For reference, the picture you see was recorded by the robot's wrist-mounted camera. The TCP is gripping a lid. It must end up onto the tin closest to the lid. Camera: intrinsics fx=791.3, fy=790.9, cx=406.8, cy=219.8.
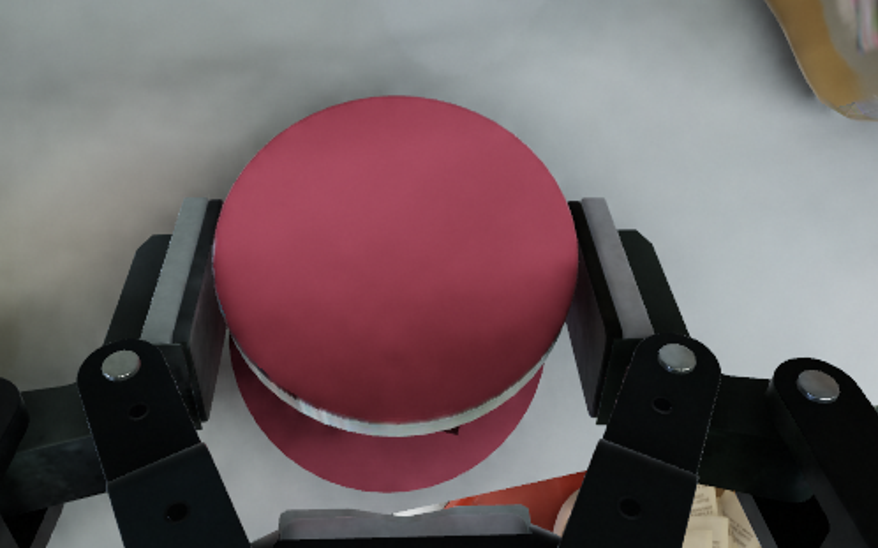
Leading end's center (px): [396, 259]
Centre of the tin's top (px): [391, 326]
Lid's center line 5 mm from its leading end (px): [395, 247]
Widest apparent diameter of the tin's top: 326 px
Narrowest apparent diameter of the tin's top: 318 px
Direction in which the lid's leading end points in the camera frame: [0.00, 0.48, 0.88]
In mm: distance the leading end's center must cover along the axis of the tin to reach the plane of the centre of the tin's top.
Can't tell exactly when looking along the axis: probably 10 to 28 mm. A side view would settle it.
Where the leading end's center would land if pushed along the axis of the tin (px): [388, 265]
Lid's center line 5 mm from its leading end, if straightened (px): [398, 257]
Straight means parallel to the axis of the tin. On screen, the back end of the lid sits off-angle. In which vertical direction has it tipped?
Up
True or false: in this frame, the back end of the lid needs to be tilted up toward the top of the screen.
False
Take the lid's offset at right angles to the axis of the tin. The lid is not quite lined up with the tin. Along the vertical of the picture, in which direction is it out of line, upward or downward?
Upward
